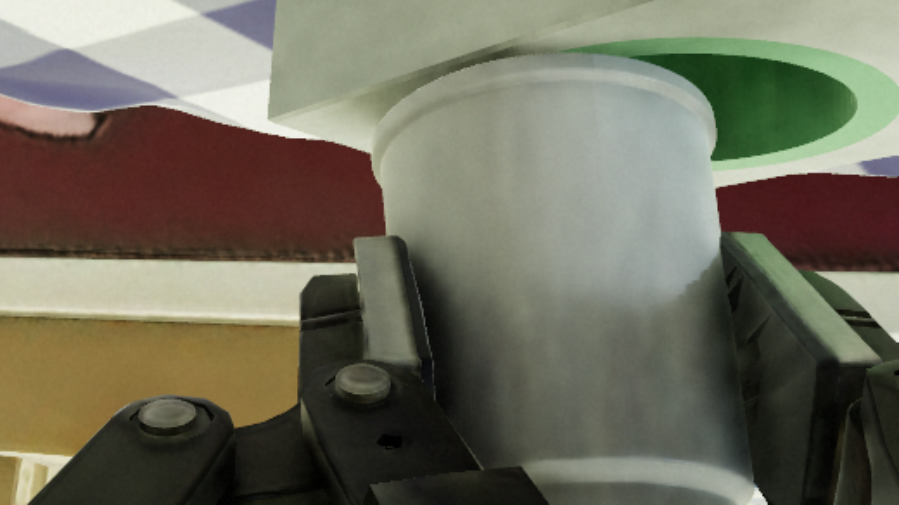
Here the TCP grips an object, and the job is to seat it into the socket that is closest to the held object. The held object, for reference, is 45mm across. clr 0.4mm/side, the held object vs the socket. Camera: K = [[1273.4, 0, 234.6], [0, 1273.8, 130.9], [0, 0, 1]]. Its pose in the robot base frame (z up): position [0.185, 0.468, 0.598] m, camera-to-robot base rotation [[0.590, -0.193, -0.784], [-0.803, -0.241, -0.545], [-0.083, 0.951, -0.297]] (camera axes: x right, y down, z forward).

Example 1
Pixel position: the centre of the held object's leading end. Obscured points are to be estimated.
x=538, y=141
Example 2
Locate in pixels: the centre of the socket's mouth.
x=670, y=115
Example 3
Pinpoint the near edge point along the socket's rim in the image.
x=679, y=53
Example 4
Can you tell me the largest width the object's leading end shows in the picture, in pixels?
344 px
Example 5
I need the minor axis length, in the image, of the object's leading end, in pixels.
159 px
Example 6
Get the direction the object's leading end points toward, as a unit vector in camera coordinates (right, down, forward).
[0.02, -0.87, 0.49]
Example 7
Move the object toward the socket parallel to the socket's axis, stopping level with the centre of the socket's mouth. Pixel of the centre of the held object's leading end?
x=538, y=106
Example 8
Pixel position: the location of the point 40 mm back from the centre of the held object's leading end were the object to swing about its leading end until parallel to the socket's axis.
x=534, y=444
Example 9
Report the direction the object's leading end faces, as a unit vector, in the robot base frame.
[-0.20, -0.07, -0.98]
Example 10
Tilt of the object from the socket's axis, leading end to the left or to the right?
Left
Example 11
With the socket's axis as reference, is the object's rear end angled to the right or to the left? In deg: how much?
Right, 7 degrees
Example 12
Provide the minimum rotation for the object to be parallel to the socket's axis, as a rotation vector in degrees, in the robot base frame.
[4, -12, 0]
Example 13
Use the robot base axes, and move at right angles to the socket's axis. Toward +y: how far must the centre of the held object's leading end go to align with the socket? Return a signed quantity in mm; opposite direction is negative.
-13.6
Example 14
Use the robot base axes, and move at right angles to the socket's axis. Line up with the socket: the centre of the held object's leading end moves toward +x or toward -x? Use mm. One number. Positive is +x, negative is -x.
11.1
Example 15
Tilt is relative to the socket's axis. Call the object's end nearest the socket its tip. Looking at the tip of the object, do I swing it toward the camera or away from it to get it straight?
Toward
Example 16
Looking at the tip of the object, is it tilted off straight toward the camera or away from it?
Away
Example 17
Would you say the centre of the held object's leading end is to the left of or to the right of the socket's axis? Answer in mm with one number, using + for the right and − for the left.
-17.2
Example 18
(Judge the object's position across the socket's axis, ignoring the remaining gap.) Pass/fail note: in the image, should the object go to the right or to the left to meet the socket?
To the right
